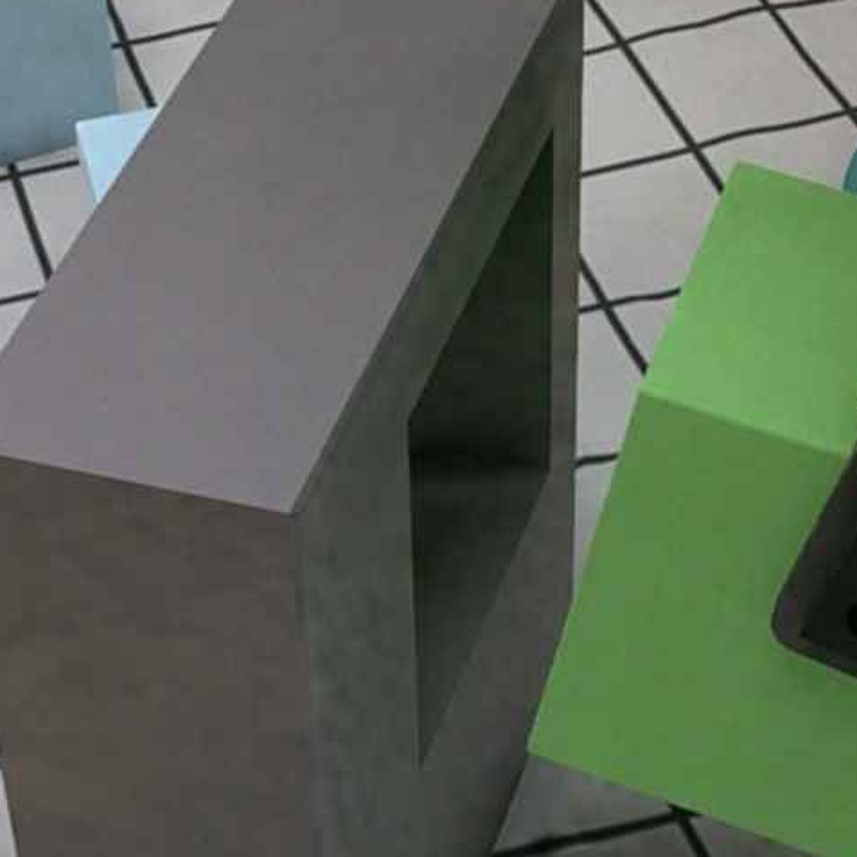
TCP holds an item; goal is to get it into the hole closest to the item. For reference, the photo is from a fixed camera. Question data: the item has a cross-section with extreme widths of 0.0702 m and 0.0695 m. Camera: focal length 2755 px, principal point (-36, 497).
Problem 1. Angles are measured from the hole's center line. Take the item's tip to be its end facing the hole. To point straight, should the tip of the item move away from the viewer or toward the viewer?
away
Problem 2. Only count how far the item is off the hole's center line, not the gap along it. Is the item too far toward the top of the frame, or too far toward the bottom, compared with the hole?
Too far toward the top
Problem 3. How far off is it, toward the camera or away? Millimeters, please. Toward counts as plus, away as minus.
-2.9 mm
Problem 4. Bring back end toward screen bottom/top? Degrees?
Toward screen top, 8°
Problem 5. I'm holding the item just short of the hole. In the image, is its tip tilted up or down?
Up
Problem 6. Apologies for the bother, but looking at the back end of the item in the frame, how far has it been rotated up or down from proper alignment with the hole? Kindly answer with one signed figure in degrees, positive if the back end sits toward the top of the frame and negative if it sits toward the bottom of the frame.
-8°
